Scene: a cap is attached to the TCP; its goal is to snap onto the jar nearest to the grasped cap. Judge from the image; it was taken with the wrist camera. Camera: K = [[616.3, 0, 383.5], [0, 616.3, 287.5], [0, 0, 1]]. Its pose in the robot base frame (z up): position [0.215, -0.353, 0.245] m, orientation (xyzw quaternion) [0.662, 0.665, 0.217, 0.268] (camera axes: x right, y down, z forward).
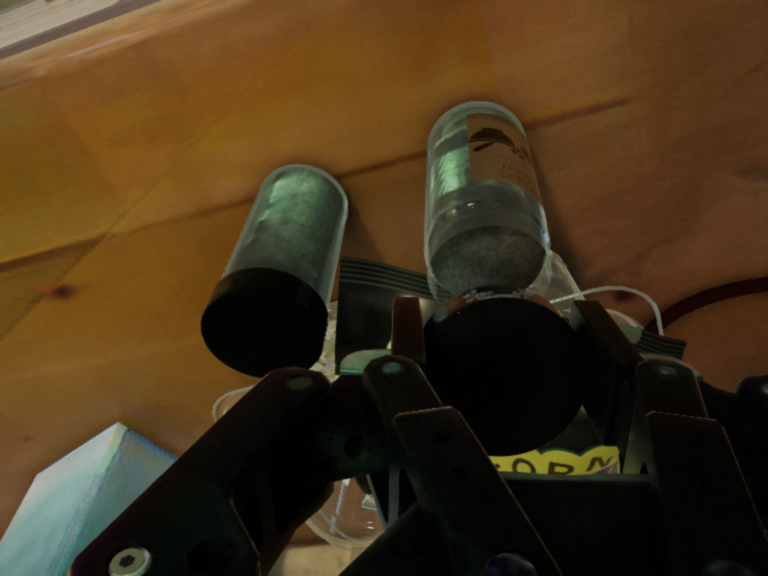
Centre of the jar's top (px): (487, 260)
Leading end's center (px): (495, 361)
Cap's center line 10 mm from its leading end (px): (499, 376)
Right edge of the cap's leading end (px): (576, 353)
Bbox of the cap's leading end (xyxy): [414, 284, 576, 434]
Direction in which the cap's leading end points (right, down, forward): [0.05, -0.27, 0.96]
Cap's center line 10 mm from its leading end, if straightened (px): (497, 389)
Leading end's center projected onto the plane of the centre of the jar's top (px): (486, 264)
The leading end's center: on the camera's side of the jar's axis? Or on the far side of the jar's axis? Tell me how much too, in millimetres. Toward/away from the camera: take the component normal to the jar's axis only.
Far side, 1.6 mm
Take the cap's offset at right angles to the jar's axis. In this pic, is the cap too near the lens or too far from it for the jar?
Too far
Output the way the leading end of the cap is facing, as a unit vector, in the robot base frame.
[0.42, -0.02, -0.91]
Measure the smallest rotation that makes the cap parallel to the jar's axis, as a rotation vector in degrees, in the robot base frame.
[1, 25, 0]
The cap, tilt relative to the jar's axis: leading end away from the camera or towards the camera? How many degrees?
Away, 24 degrees
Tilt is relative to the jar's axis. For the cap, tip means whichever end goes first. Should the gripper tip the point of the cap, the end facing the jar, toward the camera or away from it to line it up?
Toward the camera
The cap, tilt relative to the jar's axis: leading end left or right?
Left
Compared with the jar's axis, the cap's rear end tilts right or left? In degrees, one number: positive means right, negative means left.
+5
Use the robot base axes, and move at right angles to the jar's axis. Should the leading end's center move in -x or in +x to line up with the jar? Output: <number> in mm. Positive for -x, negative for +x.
+1.6
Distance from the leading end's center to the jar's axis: 1.6 mm
